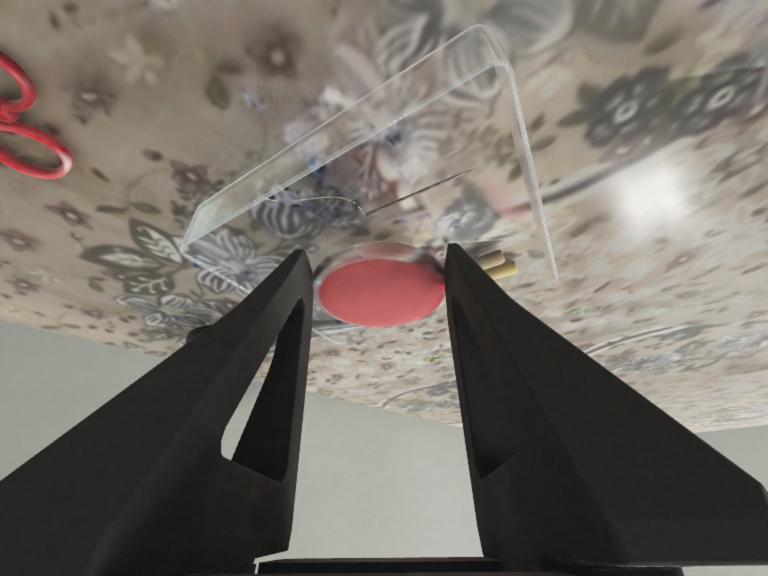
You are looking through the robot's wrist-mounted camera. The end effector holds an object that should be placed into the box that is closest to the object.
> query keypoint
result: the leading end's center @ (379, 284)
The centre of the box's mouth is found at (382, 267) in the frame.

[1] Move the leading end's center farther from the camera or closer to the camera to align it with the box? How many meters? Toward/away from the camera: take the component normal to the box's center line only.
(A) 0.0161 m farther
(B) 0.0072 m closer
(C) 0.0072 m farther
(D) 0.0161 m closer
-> B
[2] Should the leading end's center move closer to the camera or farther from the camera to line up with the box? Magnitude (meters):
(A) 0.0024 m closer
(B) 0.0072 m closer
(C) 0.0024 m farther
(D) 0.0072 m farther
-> B
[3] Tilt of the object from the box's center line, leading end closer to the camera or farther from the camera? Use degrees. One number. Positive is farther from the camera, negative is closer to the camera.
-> -1
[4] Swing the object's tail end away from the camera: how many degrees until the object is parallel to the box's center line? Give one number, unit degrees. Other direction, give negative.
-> -1
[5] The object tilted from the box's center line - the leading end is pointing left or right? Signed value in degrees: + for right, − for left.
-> -1
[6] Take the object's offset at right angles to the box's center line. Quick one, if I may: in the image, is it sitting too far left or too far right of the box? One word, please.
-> left
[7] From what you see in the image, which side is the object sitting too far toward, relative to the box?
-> The left
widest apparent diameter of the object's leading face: 134 px
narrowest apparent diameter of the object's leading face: 77 px
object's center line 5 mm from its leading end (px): (379, 296)
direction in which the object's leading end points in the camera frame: [-0.03, -0.83, 0.56]
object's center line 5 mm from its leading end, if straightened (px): (379, 296)
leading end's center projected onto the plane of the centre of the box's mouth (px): (379, 279)
